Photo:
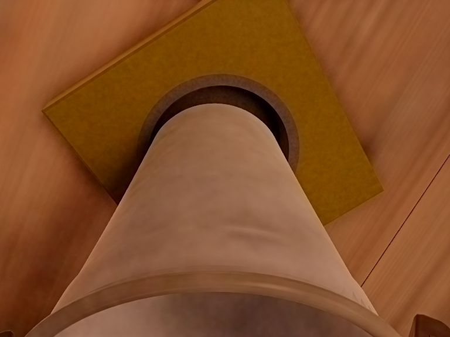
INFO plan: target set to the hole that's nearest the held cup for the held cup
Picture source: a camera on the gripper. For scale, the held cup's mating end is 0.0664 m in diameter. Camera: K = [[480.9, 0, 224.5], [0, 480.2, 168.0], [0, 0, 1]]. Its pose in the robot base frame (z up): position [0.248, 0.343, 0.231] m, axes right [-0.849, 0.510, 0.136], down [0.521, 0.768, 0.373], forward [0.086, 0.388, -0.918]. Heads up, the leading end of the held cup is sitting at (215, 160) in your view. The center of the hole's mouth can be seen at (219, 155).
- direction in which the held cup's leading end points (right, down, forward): [-0.01, -0.54, 0.84]

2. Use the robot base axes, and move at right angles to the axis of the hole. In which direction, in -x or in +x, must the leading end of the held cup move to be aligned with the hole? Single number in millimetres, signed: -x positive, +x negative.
2.5

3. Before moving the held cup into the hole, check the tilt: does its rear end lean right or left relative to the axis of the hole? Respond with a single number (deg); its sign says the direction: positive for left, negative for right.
10

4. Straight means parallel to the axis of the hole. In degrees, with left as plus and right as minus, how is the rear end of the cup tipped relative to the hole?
+10°

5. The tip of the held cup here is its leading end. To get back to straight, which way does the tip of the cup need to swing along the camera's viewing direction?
Away from the camera

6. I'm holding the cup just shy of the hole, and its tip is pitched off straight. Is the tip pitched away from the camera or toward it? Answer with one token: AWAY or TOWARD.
TOWARD

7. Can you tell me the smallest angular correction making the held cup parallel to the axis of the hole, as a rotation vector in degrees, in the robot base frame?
[6, -12, 0]

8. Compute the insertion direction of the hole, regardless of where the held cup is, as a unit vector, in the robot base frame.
[0.00, 0.00, -1.00]

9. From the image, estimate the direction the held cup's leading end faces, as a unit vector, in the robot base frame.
[-0.20, -0.10, -0.97]

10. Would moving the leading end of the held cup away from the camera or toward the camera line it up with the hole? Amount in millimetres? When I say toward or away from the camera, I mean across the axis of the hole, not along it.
away, 1.6 mm

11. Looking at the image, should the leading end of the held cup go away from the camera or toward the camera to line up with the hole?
away
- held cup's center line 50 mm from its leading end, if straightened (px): (230, 207)
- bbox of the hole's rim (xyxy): [148, 85, 289, 218]
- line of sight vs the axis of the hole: 22°

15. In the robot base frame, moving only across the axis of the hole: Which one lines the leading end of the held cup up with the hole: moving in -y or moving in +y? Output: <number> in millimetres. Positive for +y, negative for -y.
2.2
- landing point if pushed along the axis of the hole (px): (213, 154)
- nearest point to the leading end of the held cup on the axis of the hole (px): (221, 161)
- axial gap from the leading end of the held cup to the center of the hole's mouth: 7.9 mm
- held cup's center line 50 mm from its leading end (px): (214, 228)

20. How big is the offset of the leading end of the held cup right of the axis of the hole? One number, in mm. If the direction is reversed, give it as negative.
-2.9

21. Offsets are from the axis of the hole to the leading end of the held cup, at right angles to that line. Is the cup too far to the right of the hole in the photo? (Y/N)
N
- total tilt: 13°
